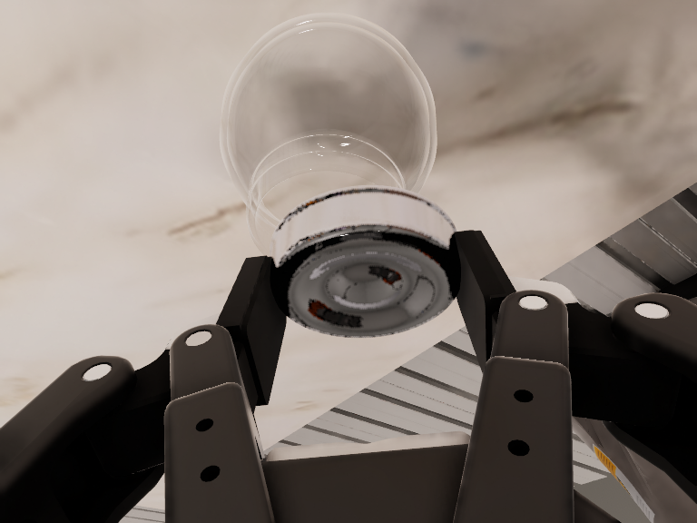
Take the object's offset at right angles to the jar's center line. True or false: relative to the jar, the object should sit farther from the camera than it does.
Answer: True
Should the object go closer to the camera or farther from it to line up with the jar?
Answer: Farther
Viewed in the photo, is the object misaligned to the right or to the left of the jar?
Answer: Right
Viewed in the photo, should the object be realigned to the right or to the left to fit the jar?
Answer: Left
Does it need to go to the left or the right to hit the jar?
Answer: left
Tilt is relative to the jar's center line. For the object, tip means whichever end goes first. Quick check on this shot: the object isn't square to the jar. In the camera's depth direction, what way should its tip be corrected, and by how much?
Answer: Away from the camera, 3.6°
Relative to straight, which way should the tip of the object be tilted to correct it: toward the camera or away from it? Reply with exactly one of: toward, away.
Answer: away
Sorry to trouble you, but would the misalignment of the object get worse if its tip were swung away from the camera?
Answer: No
